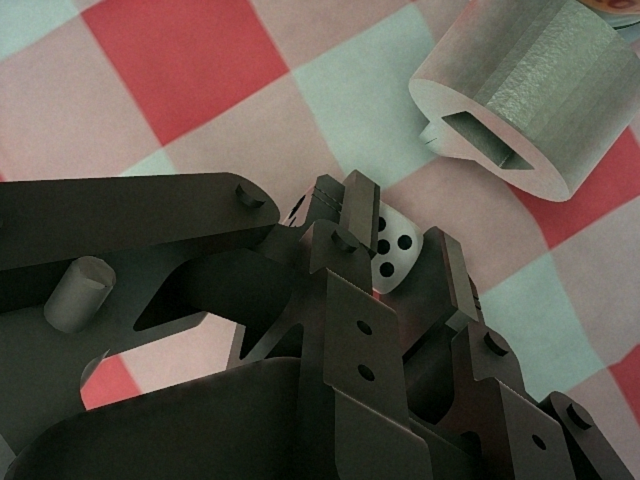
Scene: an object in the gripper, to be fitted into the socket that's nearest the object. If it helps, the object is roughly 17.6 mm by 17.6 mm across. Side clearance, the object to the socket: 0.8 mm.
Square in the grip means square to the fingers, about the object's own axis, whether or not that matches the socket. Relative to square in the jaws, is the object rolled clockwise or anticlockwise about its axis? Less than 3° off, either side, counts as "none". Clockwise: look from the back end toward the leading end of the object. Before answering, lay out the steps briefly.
Across its leading end, its midline runs from (363, 193) to (422, 234)
Square in the fingers, that would run from (363, 193) to (421, 234)
So it's rolled about 1° anticlockwise
Answer: none
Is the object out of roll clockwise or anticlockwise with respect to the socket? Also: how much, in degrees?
clockwise, 1°
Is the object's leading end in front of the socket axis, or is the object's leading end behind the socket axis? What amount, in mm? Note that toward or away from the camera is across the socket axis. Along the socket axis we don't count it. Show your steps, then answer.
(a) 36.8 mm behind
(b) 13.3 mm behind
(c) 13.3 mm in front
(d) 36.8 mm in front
Leading end at (393, 214), socket at (485, 142)
Gap along the axis ≈ 23.6 mm
Pushed straight in, it lands at (454, 135)
Its miss has a component of 14.0 px away from the viewer
Scale that way ≈ 1.05 px/mm
Offset = 14.0 / 1.05 = 13.3 mm
Answer: b
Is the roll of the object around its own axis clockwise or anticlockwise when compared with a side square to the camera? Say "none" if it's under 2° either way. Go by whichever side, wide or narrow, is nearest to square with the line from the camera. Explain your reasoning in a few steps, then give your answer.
Across its leading end, its midline runs from (363, 193) to (422, 234)
Square to the camera, that would run from (362, 194) to (424, 234)
So it's rolled about 14° clockwise
Answer: clockwise
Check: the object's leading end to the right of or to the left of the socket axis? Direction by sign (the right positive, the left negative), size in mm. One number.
-6.5
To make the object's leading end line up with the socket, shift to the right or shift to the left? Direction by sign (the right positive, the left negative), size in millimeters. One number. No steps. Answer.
6.5
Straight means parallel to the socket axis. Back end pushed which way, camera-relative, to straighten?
Away from the camera.
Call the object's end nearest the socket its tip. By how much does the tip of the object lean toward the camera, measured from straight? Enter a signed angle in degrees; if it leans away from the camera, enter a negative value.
-3°
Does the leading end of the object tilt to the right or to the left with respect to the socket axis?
left
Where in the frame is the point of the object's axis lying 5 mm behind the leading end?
(381, 231)
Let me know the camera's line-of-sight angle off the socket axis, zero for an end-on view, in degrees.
76°
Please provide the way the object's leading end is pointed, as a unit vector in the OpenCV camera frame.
[0.55, -0.83, 0.06]
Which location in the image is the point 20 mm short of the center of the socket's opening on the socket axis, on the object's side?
(429, 214)
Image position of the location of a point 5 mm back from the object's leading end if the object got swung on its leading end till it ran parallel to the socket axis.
(380, 230)
